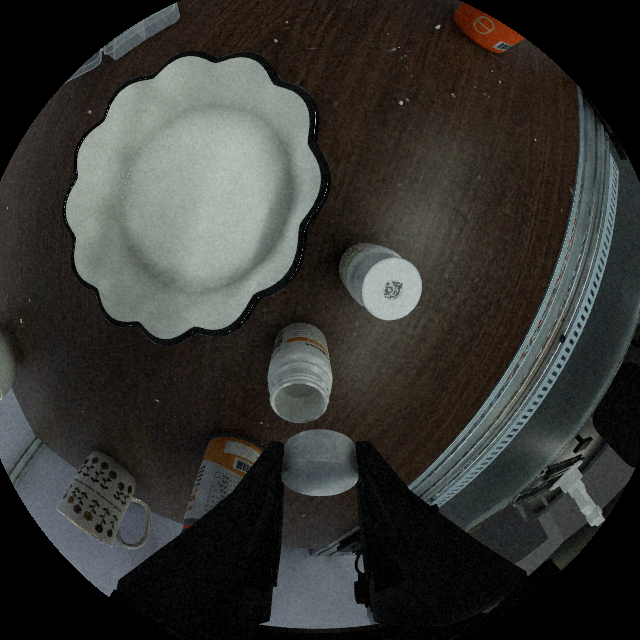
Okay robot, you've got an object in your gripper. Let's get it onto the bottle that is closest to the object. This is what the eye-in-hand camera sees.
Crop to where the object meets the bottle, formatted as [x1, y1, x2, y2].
[230, 340, 400, 510]
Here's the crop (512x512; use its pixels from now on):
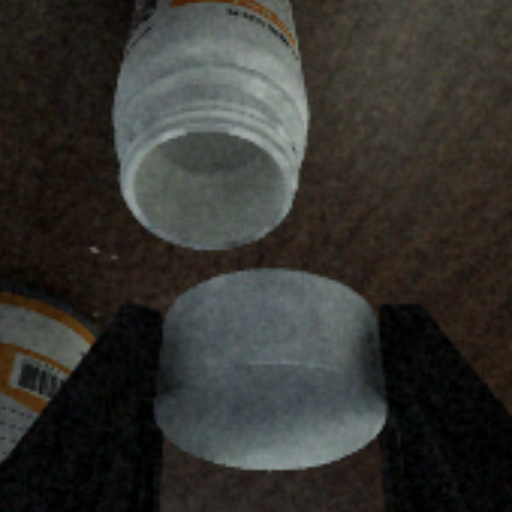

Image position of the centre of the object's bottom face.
[270, 335]

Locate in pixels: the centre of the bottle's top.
[208, 192]

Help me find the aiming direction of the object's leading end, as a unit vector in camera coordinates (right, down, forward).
[0.00, -0.38, 0.93]

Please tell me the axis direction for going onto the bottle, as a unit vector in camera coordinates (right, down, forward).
[-0.06, -0.37, 0.93]

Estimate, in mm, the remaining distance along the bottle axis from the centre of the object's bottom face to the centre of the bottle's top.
16.8 mm

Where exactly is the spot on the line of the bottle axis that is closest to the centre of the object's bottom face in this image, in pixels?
[207, 278]

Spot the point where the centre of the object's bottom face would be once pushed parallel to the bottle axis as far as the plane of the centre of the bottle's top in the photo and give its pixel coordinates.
[264, 250]

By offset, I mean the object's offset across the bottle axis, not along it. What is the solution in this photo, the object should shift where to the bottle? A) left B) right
A

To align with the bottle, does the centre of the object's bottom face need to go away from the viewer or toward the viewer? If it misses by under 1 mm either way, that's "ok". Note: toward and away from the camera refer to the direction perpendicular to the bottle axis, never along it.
Toward

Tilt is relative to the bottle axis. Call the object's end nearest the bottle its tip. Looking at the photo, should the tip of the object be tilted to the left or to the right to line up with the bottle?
To the left.

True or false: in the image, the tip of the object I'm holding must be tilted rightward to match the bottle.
False
